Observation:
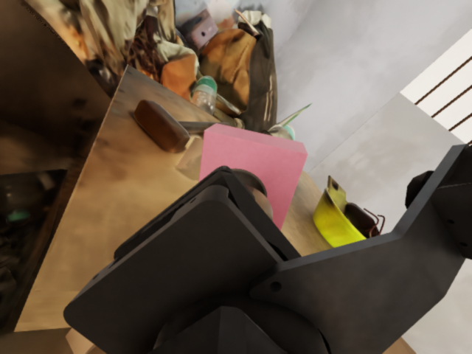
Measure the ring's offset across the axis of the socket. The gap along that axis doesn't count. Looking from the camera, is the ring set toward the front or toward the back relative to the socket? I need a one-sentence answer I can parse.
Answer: It is set toward the front.
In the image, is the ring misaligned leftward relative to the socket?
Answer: No
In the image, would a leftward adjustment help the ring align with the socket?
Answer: Yes
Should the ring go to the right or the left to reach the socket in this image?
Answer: The left
